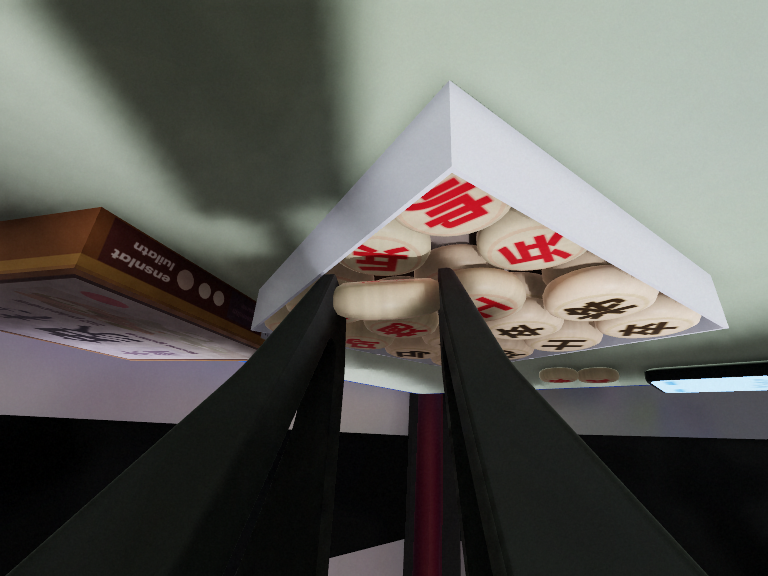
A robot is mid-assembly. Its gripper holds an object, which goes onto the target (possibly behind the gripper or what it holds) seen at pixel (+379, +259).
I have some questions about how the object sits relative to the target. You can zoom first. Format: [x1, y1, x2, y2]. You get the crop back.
[250, 130, 460, 340]
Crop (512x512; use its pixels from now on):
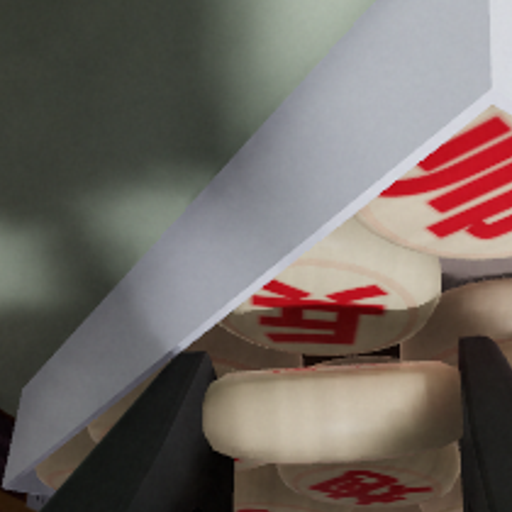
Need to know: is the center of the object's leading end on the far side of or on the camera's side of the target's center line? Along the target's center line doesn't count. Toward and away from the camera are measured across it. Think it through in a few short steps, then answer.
Leading end at (334, 367), target at (315, 314)
Gap along the axis ≈ 8.1 mm
Pushed straight on, it lands at (338, 295)
Its miss has a component of 20.5 px towards the camera
Scale that way ≈ 4.53 px/mm
Offset = 20.5 / 4.53 = 4.5 mm
=> Camera's side
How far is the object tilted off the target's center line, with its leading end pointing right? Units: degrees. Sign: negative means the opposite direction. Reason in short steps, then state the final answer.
Leading end at (334, 367)
10 mm back along its center line: (339, 467)
If it were straight, that would be at (329, 463)
The difference has a component of 11.9 px right
At about 10.32 px/mm, that's 11.9 / 10.32 = 1.2 mm
Its rear end leans asin(1.2 / 10) = 7° that way, so its leading end points left
=> -7
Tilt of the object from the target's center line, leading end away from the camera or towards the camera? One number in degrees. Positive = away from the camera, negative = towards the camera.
-25
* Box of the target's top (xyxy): [200, 253, 431, 362]
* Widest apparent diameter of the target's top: 232 px
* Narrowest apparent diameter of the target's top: 108 px
